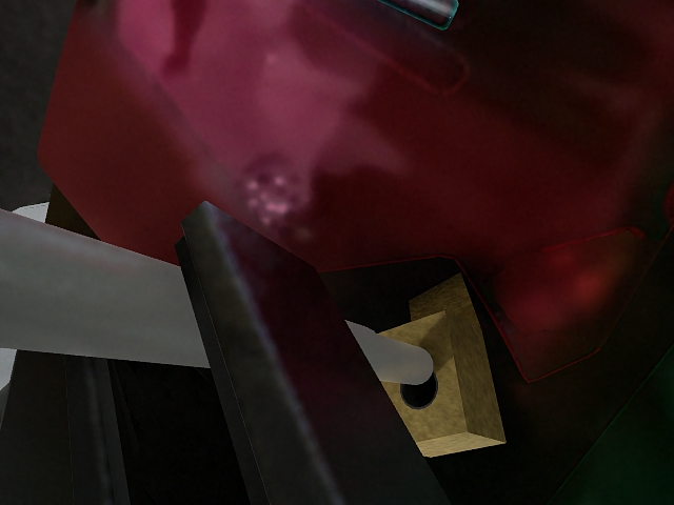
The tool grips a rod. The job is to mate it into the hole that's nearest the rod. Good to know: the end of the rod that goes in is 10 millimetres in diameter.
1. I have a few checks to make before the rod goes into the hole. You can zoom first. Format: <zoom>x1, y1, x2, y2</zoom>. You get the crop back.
<zoom>300, 280, 470, 450</zoom>
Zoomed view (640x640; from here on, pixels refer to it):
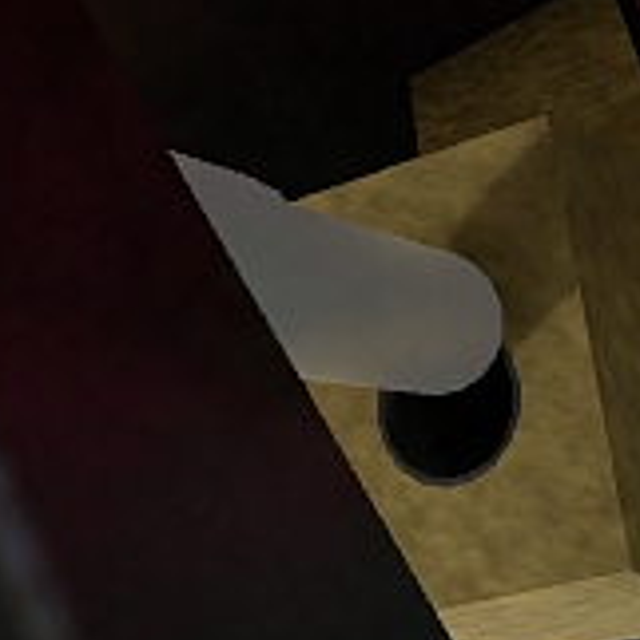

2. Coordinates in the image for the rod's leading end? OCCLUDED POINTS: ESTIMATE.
[438, 323]

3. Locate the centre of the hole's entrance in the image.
[447, 402]

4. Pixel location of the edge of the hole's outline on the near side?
[509, 426]

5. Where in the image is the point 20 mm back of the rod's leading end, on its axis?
[334, 301]

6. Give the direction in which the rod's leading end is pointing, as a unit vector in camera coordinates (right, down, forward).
[0.45, 0.25, 0.86]

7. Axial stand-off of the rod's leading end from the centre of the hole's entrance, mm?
1 mm

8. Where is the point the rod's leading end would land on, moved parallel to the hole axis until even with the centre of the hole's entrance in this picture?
[447, 326]

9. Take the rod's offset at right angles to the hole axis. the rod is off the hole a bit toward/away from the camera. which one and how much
away, 2 mm

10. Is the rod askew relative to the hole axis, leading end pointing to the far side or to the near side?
Far side

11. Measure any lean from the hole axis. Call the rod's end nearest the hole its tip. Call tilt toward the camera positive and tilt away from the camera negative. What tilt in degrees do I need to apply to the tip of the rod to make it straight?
+14.9°

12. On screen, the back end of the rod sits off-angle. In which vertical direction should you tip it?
Up

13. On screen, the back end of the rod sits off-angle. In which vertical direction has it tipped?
Down

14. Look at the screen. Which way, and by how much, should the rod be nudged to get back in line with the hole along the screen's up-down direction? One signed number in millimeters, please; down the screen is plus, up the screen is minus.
+5 mm

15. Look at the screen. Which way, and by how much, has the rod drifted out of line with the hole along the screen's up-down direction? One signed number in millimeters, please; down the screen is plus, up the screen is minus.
-5 mm
